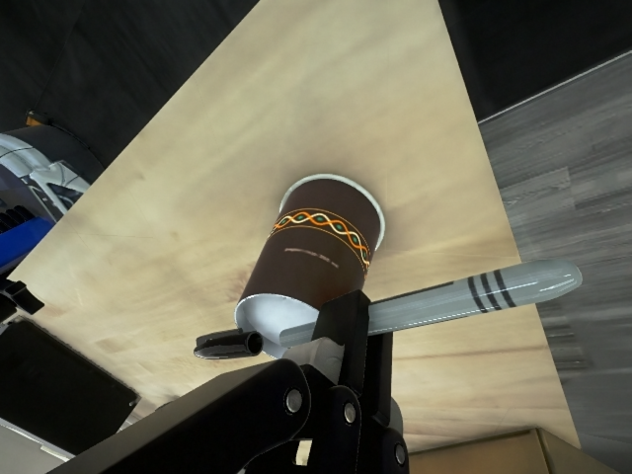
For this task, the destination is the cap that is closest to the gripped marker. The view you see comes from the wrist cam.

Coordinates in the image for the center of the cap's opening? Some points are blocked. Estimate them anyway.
(255, 343)

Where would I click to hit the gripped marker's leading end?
(286, 338)

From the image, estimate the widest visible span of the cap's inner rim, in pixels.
21 px

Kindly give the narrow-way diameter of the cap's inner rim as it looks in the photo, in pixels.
14 px

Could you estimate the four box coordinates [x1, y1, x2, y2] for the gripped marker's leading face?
[279, 329, 292, 347]

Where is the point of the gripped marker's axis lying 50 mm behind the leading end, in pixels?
(367, 319)

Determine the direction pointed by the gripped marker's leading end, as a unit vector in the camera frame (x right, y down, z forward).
[-0.71, 0.38, 0.59]

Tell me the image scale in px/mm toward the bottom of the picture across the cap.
2.0

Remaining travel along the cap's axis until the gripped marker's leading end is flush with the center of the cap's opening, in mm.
20 mm

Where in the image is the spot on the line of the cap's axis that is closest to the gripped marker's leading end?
(283, 339)

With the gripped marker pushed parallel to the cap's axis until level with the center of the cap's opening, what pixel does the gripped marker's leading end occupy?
(258, 342)

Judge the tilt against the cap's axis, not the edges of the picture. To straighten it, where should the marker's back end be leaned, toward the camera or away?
It should be leaned away from the camera.

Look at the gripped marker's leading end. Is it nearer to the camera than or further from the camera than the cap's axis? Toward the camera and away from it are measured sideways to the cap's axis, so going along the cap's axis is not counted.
Further

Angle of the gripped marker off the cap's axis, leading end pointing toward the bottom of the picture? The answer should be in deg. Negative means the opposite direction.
3

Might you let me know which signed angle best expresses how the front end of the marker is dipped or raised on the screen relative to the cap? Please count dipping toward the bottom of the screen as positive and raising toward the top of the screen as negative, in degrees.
+3°
